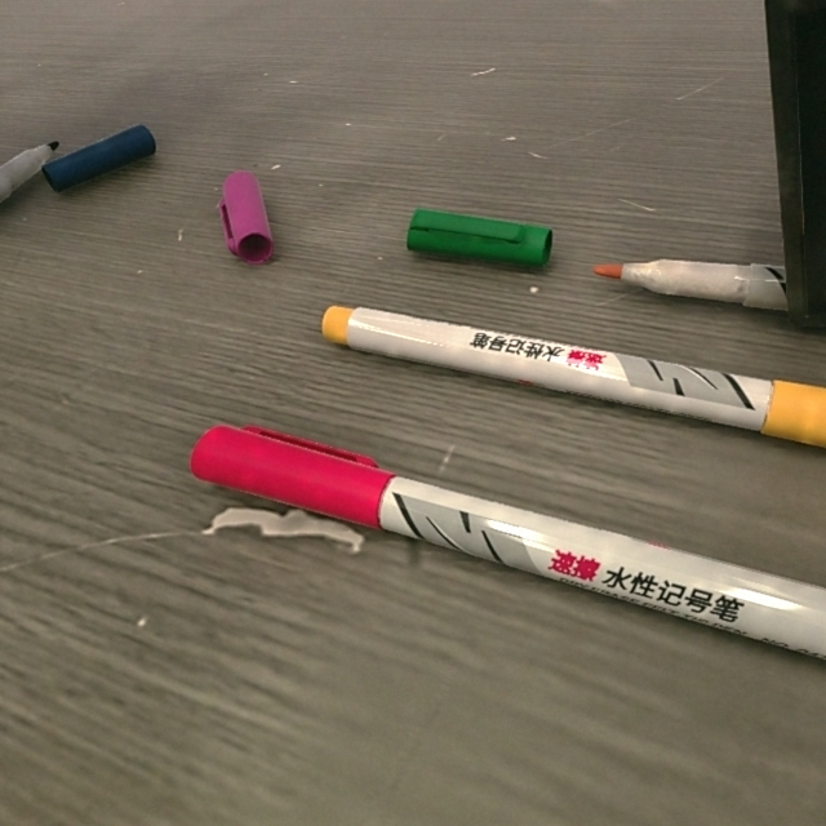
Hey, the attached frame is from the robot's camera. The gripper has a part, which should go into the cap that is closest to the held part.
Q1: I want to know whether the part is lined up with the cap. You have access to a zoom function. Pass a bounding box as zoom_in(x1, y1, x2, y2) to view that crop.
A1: zoom_in(490, 130, 740, 380)
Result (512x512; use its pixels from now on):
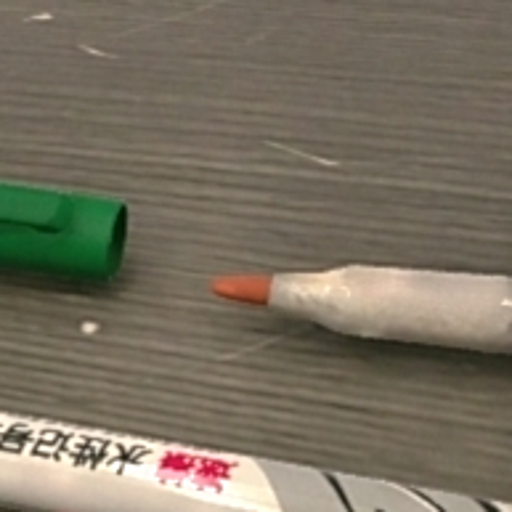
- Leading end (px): (211, 286)
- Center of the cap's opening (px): (117, 242)
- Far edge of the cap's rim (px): (124, 243)
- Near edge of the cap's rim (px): (110, 240)
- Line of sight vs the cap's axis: 78°
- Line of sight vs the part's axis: 84°
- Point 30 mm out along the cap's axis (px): (354, 274)
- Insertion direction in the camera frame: [-0.91, -0.22, 0.35]
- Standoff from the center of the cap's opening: 13.9 mm
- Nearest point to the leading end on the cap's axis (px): (224, 256)
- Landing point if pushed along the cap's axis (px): (102, 270)
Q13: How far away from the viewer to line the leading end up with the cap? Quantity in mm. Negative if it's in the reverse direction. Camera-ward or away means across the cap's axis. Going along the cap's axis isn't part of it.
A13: 6.2
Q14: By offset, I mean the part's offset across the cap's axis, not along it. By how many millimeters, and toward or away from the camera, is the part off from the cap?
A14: 6.2 mm toward the camera.
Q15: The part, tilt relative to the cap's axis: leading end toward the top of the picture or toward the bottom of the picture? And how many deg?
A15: 3° down
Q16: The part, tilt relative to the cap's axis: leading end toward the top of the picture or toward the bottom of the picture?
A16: Down
